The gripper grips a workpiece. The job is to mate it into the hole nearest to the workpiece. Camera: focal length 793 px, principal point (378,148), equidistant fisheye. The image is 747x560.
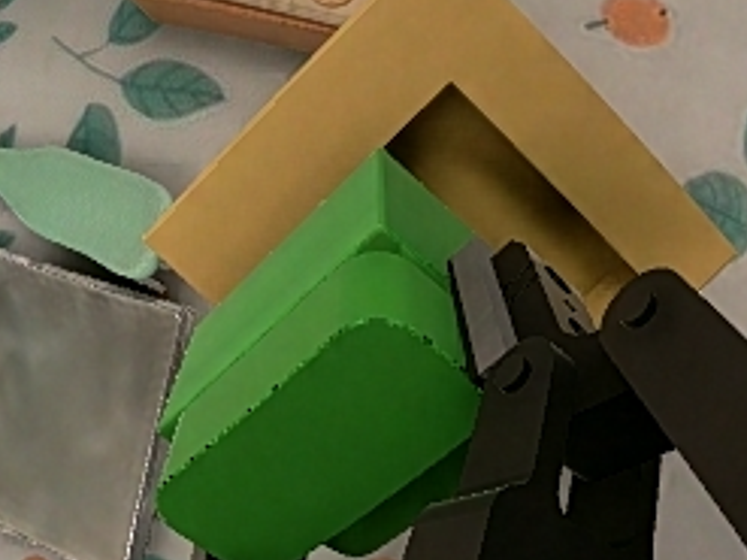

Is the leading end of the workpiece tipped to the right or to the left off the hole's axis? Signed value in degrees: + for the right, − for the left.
0
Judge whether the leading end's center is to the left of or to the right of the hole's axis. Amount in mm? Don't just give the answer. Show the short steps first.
Leading end at (384,329), hole at (448,280)
Gap along the axis ≈ 9.5 mm
Pushed straight in, it lands at (384,312)
Its miss has a component of 66.5 px to the left
Scale that way ≈ 4.24 px/mm
Offset = 66.5 / 4.24 = 15.7 mm
Final answer: Left, 15.7 mm
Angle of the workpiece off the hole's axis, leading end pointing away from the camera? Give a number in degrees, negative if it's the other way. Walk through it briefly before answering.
Leading end at (384,329)
50 mm back along its center line: (387,479)
If it were straight, that would be at (382,453)
The difference has a component of 27.2 px further from the camera
At about 4.68 px/mm, that's 27.2 / 4.68 = 5.8 mm
Its tail end leans asin(5.8 / 50) = 7° that way, so its leading end points nearer to the camera
Final answer: -7
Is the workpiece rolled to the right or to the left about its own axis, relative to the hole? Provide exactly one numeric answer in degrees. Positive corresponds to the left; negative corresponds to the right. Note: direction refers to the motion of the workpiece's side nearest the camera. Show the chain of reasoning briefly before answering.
Across its leading end, its midline runs from (280,243) to (478,404)
Matched to the hole, that would run from (281,242) to (477,405)
So it's rolled about 1° to the left
Final answer: 1
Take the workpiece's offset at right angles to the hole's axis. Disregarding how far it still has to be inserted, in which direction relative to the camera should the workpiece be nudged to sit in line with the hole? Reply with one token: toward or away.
toward
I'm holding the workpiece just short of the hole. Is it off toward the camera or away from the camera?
It's off away from the camera.
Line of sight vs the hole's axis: 22 degrees
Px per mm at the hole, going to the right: 4.3
